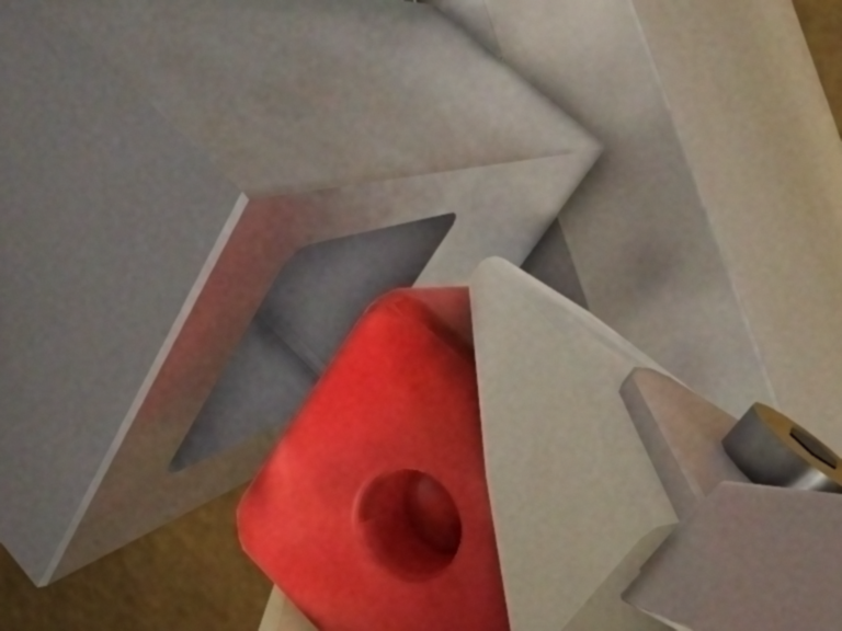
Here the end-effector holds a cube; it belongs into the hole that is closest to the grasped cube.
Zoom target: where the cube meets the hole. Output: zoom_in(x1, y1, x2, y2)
zoom_in(100, 60, 620, 580)
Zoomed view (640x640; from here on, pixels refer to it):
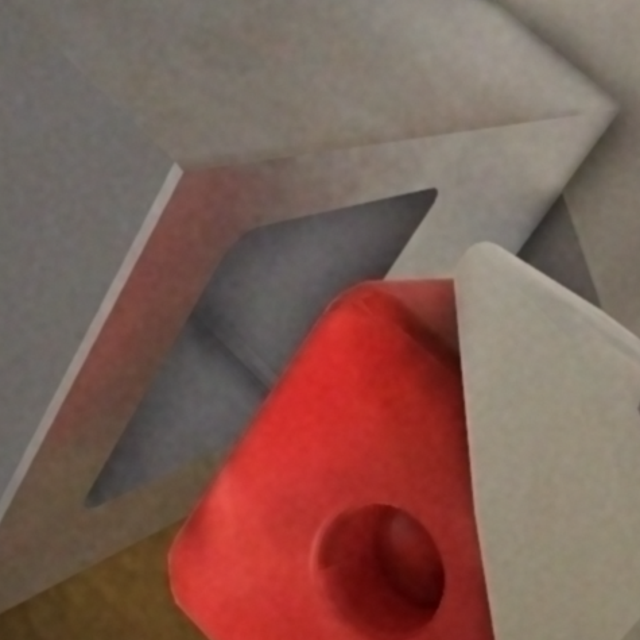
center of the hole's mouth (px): (270, 341)
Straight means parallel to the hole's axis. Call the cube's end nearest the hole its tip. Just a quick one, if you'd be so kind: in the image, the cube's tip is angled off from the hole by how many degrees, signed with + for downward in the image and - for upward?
+2°
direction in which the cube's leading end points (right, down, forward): [-0.71, -0.62, 0.33]
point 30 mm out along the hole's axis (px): (487, 556)
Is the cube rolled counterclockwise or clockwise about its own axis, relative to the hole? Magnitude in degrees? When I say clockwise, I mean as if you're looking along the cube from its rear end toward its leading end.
10° clockwise
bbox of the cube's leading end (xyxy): [139, 268, 496, 575]
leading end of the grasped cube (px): (333, 408)
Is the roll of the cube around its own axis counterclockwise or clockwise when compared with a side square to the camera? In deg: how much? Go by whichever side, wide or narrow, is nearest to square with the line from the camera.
25° counterclockwise
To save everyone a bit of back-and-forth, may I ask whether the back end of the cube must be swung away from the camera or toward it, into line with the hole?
Away
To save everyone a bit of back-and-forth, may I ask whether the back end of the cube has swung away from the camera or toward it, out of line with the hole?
Toward
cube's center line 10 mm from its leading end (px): (407, 476)
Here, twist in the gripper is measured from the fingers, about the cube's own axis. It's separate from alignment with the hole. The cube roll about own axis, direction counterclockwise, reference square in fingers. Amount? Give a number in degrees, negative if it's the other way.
+1
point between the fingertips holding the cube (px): (415, 453)
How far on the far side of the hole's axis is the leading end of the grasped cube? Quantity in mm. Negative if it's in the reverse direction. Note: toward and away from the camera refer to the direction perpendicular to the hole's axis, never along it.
-0.4
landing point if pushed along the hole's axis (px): (267, 342)
